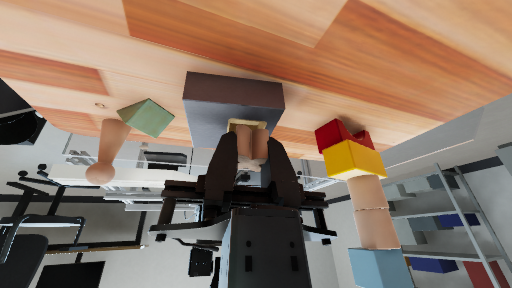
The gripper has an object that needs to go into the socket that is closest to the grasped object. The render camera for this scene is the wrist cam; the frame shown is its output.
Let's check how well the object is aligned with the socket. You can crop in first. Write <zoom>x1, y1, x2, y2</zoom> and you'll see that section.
<zoom>230, 80, 330, 180</zoom>
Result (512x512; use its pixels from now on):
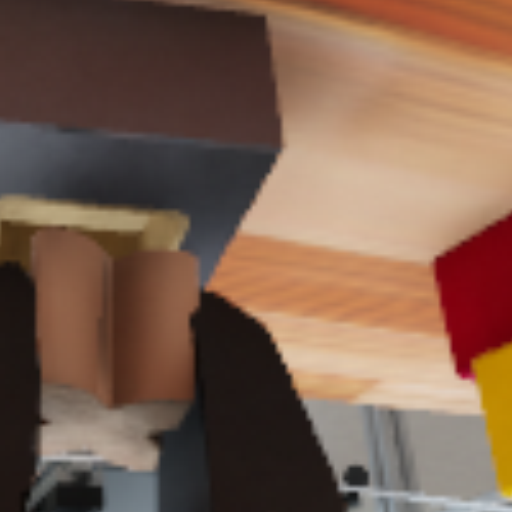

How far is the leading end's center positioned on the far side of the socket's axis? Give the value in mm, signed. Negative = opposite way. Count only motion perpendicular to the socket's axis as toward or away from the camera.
-5

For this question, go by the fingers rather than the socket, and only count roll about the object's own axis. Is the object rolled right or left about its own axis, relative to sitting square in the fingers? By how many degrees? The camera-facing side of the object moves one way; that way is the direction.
3° right

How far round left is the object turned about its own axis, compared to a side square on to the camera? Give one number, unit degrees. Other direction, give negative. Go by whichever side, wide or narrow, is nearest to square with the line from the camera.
-14

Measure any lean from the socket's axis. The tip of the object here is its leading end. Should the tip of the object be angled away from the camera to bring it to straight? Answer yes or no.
no

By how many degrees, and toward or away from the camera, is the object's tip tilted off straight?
4 degrees, away from the camera.

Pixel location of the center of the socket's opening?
(81, 257)

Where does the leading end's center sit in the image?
(101, 285)

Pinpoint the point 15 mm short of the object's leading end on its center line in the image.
(100, 370)

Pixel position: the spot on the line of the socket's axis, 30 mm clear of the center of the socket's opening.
(85, 429)

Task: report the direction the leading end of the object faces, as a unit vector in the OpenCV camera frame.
[0.00, -0.86, 0.51]

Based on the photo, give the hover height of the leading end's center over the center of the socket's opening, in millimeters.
8

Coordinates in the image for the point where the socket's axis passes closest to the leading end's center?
(82, 301)

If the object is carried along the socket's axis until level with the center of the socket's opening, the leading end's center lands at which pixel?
(100, 240)
